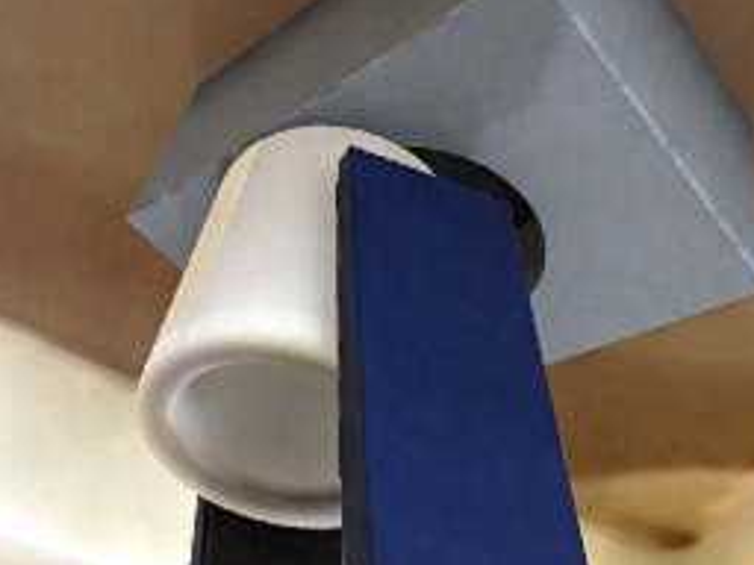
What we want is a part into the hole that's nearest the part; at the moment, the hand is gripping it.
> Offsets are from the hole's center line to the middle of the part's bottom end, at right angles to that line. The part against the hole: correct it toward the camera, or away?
away

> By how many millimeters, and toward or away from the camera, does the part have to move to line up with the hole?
1 mm away from the camera.

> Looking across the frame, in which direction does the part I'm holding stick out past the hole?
To the left.

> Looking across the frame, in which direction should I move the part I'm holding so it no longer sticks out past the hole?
To the right.

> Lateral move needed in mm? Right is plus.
15 mm

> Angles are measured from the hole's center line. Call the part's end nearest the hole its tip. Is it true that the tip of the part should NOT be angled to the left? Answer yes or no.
yes

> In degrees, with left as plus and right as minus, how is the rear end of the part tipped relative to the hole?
-2°

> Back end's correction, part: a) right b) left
b

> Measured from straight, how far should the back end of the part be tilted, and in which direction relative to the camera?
2°, away from the camera

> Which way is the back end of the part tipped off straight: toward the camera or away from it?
The back end is tipped toward the camera.

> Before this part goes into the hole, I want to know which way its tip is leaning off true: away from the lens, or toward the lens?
Away from the lens
